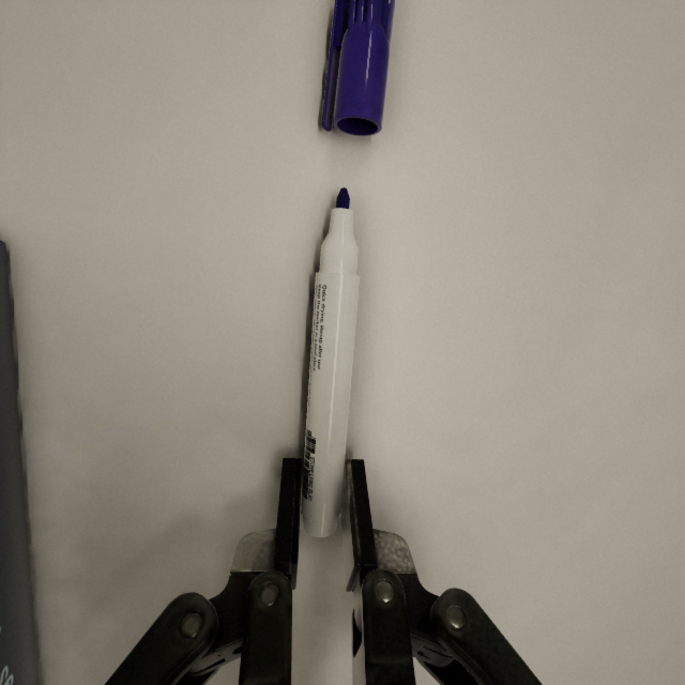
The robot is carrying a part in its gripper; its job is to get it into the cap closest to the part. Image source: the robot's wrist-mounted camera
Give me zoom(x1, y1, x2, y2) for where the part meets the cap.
zoom(250, 110, 460, 320)
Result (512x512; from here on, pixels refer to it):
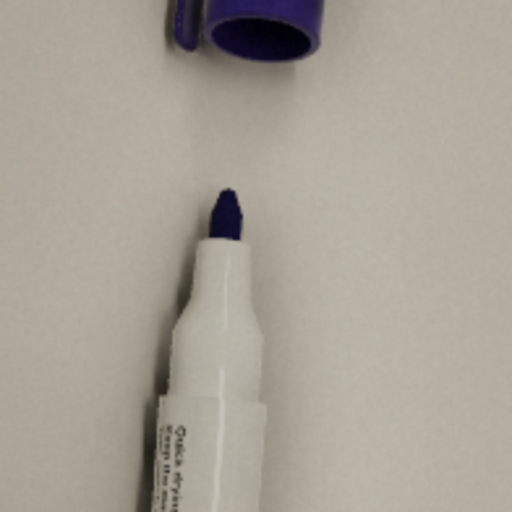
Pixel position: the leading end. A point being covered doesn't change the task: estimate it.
x=228, y=187
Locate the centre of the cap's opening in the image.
x=261, y=40
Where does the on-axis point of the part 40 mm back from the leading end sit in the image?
x=207, y=483
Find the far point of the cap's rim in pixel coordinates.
x=258, y=59
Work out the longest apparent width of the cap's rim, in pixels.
100 px
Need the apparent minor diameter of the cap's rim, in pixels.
41 px
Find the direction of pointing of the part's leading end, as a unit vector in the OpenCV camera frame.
[0.07, -0.99, -0.13]
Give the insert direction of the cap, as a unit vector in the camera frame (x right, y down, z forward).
[0.11, -0.98, -0.16]
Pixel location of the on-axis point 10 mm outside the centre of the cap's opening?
x=252, y=120
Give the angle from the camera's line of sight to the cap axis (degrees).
69 degrees
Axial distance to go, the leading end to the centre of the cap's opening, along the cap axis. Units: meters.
0.0187 m
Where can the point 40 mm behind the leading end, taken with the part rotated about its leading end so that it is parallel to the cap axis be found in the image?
x=198, y=481
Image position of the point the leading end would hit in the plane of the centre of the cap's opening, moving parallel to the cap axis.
x=243, y=39
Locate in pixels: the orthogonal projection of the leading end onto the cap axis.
x=245, y=189
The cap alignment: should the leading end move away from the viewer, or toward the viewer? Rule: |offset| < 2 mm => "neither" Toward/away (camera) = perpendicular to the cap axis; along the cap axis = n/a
neither
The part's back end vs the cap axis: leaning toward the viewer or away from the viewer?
toward
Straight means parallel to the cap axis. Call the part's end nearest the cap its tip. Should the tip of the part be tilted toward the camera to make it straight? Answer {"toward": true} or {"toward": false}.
{"toward": true}
